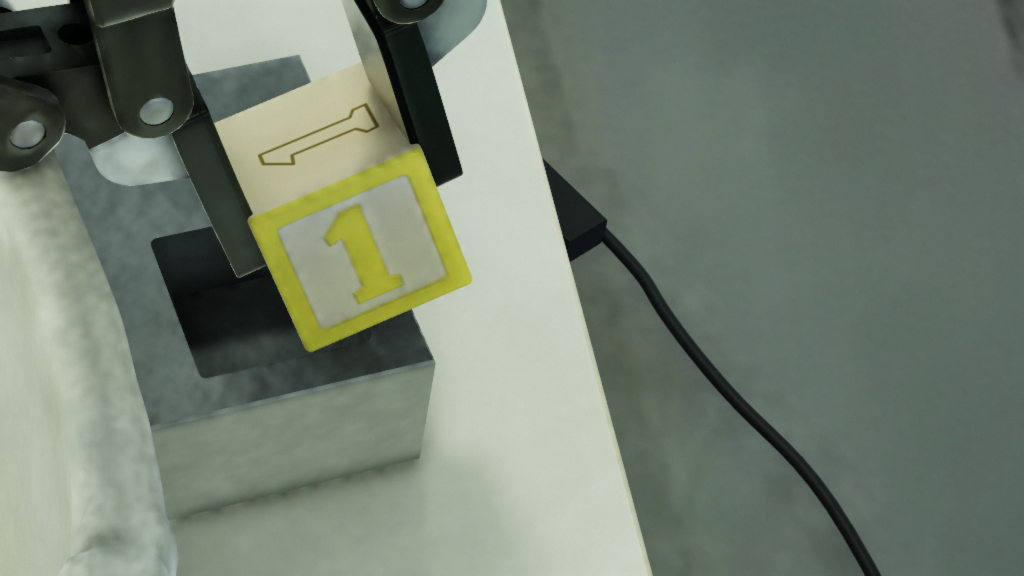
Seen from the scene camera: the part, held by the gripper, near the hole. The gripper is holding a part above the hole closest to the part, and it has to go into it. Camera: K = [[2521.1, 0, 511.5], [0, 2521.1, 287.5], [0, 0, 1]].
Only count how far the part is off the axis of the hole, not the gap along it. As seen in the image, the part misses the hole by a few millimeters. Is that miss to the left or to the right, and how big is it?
To the right, 18 mm

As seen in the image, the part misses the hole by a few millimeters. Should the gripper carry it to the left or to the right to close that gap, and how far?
To the left, 18 mm

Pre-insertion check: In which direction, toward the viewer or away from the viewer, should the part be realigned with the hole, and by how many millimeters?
Away from the viewer, 2 mm

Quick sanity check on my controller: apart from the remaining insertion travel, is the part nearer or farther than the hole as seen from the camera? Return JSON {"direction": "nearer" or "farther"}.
{"direction": "nearer"}

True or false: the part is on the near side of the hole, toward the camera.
True

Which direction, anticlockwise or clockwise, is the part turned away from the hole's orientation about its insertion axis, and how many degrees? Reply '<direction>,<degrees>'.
clockwise,2.1

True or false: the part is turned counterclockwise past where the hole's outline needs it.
False

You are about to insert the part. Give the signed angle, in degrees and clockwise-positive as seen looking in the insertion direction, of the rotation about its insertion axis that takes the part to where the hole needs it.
-2.1°

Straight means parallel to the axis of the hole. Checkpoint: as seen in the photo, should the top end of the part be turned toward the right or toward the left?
right

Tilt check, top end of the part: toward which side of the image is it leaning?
Left

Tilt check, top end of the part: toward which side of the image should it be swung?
Right

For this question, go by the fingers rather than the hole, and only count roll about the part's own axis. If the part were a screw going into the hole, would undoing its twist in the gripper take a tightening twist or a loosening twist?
It would take a loosening twist of 2.3 degrees.

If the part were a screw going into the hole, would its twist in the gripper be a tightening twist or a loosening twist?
It would be a tightening twist of 2.3 degrees.

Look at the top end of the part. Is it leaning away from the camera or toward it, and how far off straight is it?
Away from the camera, 10.6 degrees
